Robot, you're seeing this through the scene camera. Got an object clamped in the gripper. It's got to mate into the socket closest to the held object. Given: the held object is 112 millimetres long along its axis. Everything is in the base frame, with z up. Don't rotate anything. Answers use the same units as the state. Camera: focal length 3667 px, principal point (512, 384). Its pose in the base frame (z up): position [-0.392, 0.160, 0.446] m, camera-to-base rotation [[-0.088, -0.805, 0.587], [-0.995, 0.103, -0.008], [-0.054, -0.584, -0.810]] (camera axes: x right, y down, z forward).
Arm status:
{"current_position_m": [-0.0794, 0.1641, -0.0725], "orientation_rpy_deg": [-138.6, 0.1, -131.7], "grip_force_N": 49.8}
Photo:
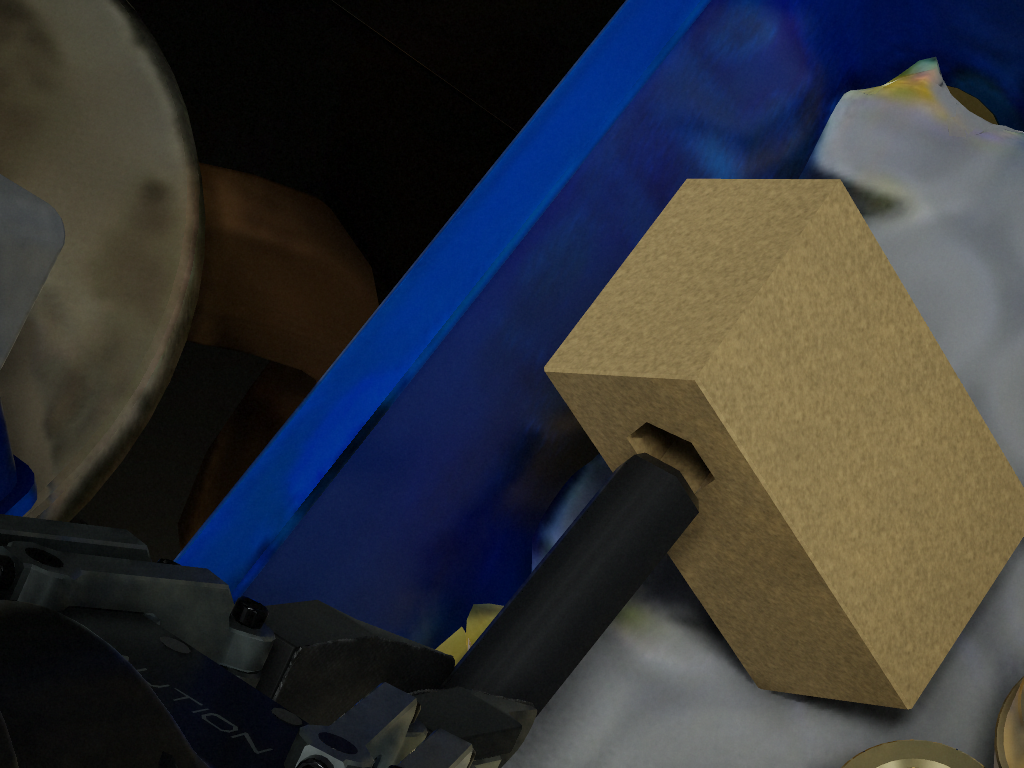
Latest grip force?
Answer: 49.8 N
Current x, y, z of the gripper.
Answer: [-0.0794, 0.1641, -0.0725]
